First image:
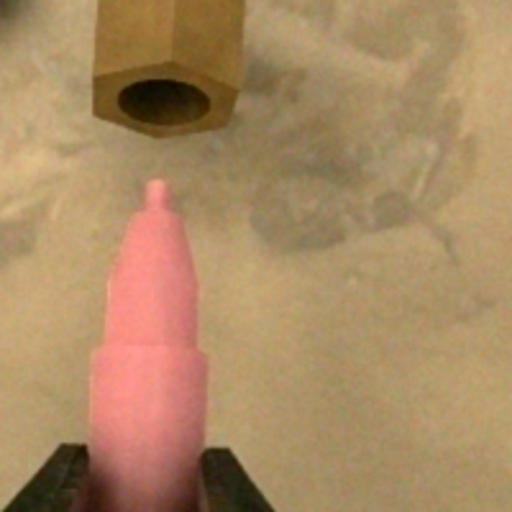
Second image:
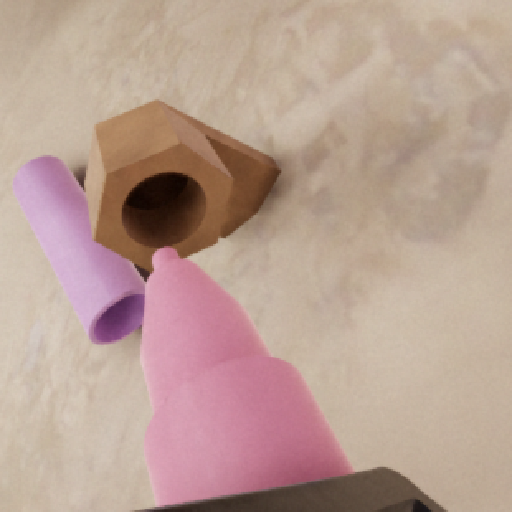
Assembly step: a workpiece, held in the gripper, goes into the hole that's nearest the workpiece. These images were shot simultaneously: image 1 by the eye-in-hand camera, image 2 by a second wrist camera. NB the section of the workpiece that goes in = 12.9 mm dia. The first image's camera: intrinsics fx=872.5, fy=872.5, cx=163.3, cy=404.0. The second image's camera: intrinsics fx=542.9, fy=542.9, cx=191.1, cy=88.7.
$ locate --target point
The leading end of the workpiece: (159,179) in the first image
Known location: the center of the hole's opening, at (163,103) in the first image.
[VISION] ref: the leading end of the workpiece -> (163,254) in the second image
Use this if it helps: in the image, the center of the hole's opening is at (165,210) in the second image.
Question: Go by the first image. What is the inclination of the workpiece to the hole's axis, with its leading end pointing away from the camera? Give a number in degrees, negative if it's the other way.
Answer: -2.3

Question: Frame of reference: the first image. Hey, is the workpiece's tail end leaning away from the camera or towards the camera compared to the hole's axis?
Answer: away

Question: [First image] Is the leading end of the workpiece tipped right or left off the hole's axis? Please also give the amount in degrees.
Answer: left, 0.6 deg

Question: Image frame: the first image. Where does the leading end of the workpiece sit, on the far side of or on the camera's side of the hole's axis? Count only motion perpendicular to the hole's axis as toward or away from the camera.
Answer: camera's side

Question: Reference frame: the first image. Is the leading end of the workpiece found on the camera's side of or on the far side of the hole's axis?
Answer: camera's side
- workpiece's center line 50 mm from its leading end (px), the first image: (146,467)
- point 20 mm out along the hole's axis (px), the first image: (158,208)
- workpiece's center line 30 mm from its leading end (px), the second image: (226,416)
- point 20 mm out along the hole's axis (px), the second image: (190,278)
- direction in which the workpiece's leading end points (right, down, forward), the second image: [-0.29, -0.36, 0.89]
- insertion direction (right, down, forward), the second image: [-0.26, -0.35, 0.90]
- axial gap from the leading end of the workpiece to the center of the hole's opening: 16.7 mm
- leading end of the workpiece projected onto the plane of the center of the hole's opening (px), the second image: (145,200)
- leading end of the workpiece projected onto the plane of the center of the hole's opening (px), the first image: (164,90)

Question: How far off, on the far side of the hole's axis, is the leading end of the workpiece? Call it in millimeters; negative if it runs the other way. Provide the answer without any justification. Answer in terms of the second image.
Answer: -3.9

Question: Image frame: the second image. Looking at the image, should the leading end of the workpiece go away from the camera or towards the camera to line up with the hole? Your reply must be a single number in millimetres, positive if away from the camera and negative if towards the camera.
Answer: +3.9
